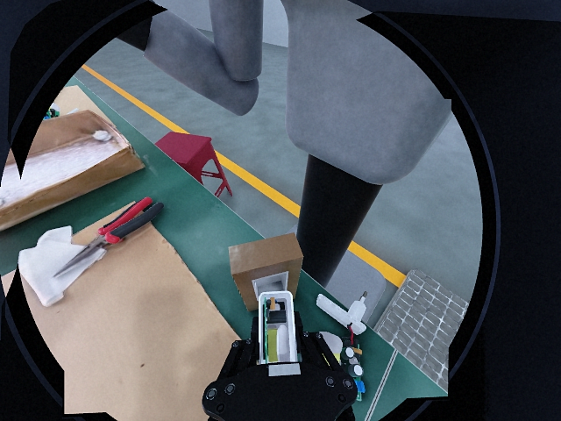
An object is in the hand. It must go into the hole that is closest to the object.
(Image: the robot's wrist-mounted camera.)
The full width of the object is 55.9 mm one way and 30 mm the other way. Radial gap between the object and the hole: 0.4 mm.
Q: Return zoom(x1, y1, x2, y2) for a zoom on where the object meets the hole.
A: zoom(200, 210, 350, 360)
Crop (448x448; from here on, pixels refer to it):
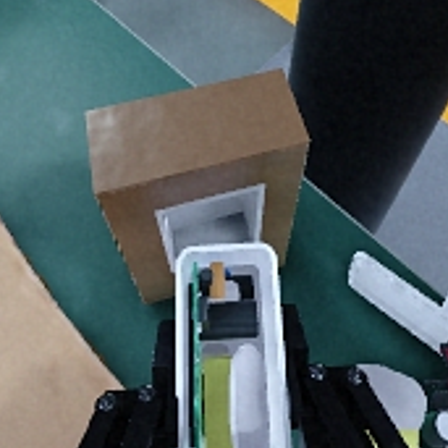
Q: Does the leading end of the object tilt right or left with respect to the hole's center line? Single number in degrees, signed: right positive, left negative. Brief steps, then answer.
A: Leading end at x=225, y=253
50 mm back along its center line: x=232, y=433
If it were straight, that would be at x=266, y=428
The difference has a component of 35.7 px left
At about 3.45 px/mm, that's 35.7 / 3.45 = 10.3 mm
Its tail end leans asin(10.3 / 50) = 12° that way, so its leading end points right
Answer: +12
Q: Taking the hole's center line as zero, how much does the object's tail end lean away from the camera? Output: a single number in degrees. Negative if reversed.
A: +11
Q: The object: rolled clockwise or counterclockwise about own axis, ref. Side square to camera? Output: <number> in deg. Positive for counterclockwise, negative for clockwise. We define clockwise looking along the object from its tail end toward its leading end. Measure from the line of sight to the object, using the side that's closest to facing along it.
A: -1
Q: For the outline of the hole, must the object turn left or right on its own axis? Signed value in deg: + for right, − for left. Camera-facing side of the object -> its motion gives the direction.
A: 0
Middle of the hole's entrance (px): x=213, y=233
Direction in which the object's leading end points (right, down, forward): [-0.06, -0.87, 0.48]
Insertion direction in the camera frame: [-0.26, -0.73, 0.63]
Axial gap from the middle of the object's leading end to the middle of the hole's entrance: 7.8 mm
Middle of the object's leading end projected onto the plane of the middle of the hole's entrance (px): x=219, y=231
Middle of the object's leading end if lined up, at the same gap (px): x=219, y=255
